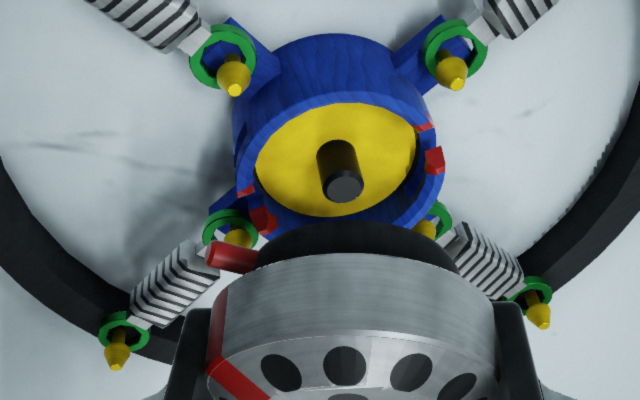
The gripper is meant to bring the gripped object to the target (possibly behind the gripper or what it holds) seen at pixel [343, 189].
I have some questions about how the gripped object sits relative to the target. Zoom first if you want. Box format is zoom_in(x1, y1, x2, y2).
zoom_in(200, 30, 570, 400)
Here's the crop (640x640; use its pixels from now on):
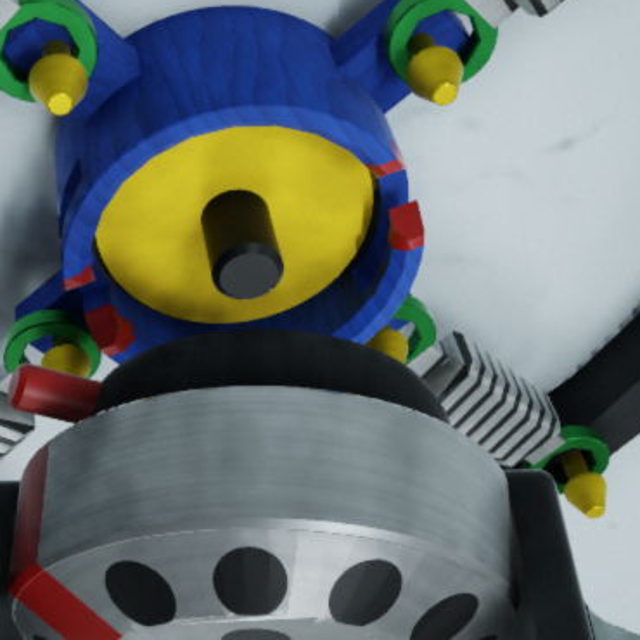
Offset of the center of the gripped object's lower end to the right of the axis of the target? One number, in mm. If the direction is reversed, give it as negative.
-3
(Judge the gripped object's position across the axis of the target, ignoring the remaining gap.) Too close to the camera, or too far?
Too close.
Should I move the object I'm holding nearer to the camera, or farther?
I should move it farther.
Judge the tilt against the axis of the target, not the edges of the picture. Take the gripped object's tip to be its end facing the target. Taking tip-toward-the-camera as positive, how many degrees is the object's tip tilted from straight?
14 degrees
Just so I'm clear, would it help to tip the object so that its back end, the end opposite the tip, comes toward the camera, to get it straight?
Yes
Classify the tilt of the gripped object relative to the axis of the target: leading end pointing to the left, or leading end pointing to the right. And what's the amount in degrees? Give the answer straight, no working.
11° right
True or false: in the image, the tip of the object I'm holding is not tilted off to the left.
True
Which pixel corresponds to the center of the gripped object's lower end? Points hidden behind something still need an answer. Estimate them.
[263, 418]
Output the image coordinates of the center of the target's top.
[248, 276]
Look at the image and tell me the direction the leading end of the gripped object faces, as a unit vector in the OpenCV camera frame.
[0.03, -0.83, 0.55]
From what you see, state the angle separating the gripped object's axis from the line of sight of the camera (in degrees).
62
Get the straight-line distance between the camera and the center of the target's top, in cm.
21.7 cm
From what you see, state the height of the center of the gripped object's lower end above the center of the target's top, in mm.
41
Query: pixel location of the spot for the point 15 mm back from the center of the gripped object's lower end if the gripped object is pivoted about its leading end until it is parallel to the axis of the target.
[281, 502]
